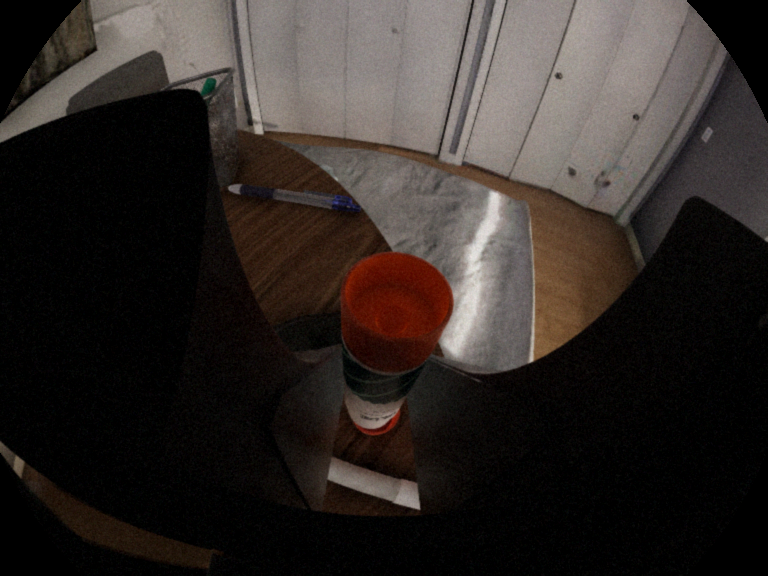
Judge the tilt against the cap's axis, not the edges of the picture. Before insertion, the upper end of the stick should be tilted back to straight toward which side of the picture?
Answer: Left
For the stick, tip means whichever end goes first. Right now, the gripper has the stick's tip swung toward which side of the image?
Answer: Left
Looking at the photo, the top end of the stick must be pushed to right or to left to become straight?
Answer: left
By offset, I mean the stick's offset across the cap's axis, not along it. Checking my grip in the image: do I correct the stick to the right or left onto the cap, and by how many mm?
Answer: Right, 2.7 mm
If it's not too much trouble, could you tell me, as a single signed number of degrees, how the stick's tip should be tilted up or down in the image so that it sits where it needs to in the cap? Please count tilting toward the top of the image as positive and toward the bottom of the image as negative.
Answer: +8.2°
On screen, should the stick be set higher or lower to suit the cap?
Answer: lower
